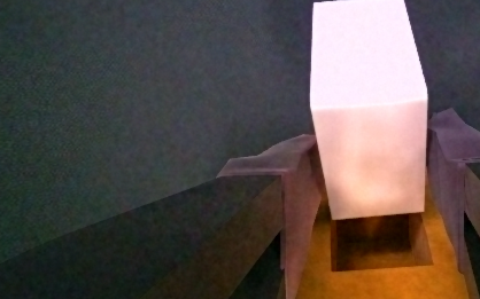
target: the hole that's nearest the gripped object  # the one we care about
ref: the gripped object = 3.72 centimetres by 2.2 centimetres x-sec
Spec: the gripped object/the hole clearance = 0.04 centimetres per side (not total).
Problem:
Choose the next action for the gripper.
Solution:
Tilt the gripped object's back end 21° further from the camera, pivoting on its leading end. Shift the gripped object 8.8 mm nearer to the camera. Then push it straight in.

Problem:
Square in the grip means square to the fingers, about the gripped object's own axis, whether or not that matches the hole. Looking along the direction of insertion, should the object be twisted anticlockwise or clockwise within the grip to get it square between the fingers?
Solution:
clockwise

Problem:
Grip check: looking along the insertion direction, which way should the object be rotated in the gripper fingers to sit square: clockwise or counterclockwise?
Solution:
Clockwise

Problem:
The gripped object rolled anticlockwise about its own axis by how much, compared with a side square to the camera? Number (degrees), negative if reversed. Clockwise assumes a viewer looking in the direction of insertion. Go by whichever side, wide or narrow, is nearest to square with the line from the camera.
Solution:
+1

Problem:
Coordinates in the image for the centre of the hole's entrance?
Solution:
[375, 216]

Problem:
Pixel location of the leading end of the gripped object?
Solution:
[372, 158]

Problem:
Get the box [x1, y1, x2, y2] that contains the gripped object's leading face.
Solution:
[330, 106, 424, 223]

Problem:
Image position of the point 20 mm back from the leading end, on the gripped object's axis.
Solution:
[367, 101]

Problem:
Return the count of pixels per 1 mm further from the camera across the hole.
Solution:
2.4

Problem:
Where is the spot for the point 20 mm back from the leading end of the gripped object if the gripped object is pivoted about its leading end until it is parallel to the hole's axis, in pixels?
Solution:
[369, 86]

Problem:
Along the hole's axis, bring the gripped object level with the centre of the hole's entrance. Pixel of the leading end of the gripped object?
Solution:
[373, 196]

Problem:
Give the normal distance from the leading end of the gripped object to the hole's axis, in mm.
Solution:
8.8
